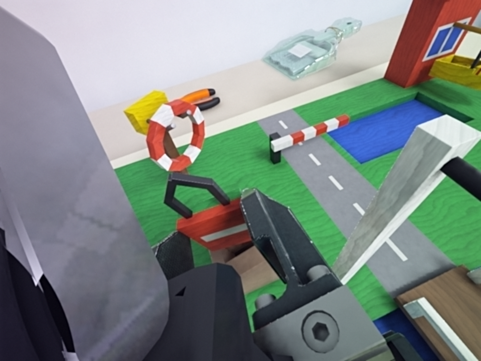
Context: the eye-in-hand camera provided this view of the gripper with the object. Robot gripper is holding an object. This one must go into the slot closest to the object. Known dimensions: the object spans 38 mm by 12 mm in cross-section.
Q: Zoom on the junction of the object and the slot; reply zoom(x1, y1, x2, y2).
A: zoom(110, 140, 330, 360)
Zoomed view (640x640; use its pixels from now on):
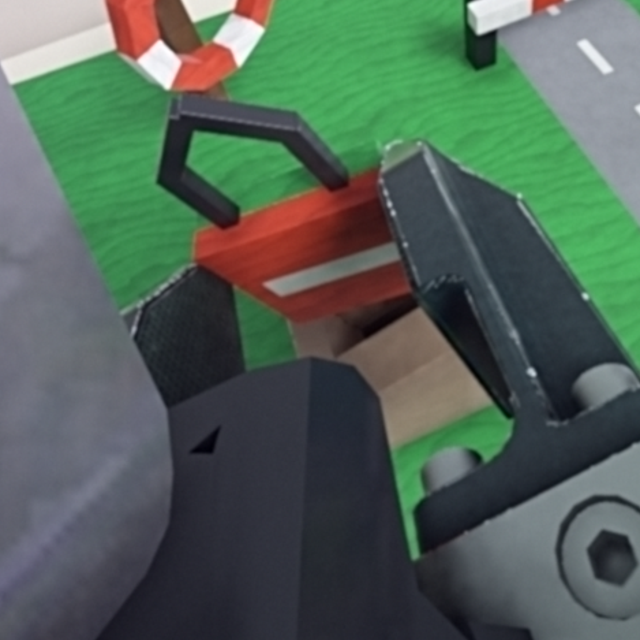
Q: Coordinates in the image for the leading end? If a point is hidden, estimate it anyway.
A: (371, 277)
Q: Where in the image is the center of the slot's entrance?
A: (393, 291)
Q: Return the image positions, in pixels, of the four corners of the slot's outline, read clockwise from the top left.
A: (318, 308), (450, 225), (475, 273), (334, 359)
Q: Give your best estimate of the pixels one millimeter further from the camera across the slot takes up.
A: 3.7
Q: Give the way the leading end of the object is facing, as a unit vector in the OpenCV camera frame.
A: [0.40, 0.55, 0.73]
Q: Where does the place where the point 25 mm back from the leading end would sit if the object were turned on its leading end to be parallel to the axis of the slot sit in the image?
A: (311, 239)
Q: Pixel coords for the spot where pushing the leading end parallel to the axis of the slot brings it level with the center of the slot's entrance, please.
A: (395, 292)
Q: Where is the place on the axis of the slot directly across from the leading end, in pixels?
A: (368, 276)
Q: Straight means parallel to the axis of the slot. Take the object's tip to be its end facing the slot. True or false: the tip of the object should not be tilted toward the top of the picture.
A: False
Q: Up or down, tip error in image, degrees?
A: Down 5.1°
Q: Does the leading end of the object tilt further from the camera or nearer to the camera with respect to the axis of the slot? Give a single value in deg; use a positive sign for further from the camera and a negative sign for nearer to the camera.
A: 0.3
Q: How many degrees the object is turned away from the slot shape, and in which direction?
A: 13.7° clockwise
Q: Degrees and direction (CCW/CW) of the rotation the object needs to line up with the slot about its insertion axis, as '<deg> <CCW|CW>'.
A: 13.7 CCW
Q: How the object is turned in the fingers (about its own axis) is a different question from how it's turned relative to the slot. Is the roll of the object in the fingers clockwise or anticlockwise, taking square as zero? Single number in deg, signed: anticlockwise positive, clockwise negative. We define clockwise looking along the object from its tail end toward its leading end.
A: -12.5
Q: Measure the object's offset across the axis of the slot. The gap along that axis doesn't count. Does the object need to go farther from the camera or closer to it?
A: Farther from the camera, by 0.8 mm.
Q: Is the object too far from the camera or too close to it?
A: Too close to the camera, by 0.8 mm.
